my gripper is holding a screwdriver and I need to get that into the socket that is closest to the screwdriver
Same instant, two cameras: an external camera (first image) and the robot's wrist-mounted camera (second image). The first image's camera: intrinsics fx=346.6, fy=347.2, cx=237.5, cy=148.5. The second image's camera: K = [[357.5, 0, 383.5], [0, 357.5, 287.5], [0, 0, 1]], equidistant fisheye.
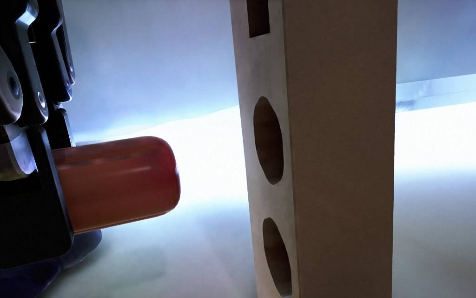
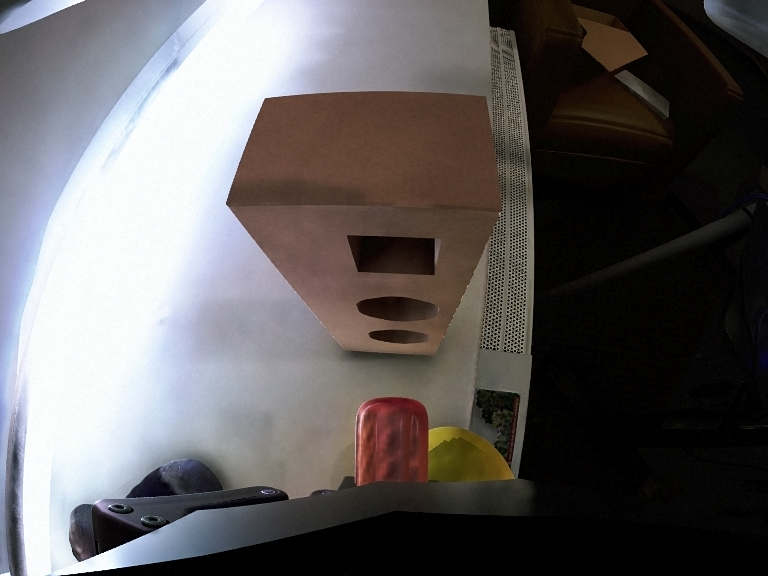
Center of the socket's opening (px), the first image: (267,141)
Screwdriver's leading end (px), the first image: (178,171)
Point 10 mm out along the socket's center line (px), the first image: (241,145)
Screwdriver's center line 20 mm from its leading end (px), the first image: (121,182)
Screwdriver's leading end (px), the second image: (392,397)
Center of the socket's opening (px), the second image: (397,310)
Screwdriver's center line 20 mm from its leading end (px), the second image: (392,446)
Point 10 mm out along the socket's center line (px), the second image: (396,334)
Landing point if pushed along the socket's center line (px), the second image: (397,314)
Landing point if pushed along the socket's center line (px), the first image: (268,156)
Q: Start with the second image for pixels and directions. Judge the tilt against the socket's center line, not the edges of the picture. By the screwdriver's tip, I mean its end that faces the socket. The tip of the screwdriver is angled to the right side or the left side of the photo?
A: It is angled to the left side.
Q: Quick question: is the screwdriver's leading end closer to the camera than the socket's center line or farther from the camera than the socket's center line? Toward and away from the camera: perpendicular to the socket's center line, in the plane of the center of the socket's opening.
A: Farther
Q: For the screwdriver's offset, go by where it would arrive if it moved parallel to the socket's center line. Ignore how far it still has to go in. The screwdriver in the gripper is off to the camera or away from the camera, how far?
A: Away from the camera, 6.1 mm.
